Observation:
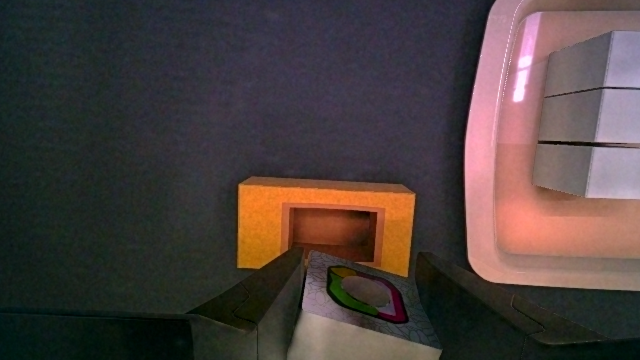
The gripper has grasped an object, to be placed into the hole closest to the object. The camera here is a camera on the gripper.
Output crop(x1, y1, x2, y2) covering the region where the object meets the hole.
crop(250, 100, 510, 360)
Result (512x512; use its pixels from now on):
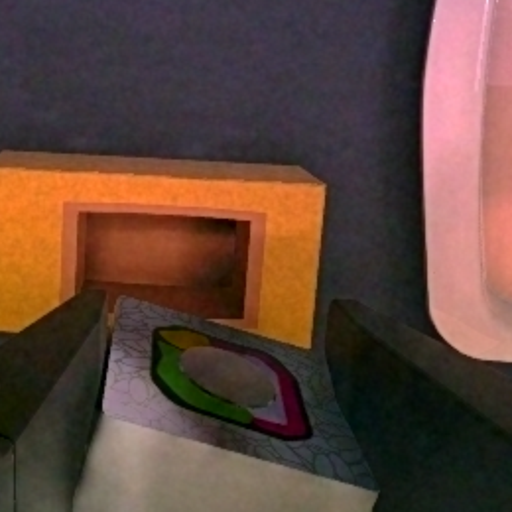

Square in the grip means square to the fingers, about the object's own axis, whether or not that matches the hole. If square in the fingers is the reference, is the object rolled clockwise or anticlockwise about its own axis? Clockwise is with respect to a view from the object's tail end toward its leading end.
Clockwise

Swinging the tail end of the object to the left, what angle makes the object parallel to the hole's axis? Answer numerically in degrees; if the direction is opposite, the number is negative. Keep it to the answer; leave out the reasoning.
-1

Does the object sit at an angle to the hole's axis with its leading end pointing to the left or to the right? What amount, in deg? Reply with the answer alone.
Right, 1 deg

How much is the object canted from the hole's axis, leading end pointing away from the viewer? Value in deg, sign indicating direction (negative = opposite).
-3

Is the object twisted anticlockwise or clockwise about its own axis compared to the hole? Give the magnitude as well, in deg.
Clockwise, 14 deg

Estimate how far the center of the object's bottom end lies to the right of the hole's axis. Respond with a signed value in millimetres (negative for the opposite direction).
5.3

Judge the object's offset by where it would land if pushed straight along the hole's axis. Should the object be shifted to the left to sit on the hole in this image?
Yes

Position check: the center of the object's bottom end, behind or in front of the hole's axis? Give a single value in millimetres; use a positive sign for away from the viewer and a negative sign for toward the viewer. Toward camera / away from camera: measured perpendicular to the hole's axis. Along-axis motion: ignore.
10.5

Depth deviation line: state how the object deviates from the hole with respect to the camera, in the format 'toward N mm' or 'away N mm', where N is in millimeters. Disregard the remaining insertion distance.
away 10.5 mm

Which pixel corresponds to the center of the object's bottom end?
[198, 372]

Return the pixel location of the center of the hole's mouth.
[161, 266]

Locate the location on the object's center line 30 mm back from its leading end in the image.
[212, 483]

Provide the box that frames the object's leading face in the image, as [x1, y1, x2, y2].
[87, 293, 312, 447]

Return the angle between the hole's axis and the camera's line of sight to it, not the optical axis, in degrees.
18 deg

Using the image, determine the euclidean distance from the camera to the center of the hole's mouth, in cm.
15.3 cm

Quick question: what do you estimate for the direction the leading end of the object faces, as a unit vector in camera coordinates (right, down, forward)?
[0.03, -0.19, 0.98]

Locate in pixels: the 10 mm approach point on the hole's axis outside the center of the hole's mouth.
[162, 280]

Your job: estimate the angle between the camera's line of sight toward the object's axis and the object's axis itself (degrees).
30 deg

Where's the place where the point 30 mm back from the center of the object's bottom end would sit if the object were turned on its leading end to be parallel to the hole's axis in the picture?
[214, 474]

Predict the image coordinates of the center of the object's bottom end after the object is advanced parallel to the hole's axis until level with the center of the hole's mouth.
[188, 305]

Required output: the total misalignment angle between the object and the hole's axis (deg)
3 deg
